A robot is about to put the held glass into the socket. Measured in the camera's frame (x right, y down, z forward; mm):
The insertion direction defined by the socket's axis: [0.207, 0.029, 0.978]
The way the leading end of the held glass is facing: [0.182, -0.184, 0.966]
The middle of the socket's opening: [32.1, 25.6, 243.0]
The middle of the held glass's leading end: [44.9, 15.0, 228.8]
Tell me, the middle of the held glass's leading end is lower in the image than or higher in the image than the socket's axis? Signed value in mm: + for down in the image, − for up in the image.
-10
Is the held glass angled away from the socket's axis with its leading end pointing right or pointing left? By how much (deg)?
Left, 1 degree
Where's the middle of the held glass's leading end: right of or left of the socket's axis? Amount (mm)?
Right, 16 mm
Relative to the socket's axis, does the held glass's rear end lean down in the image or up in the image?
Down
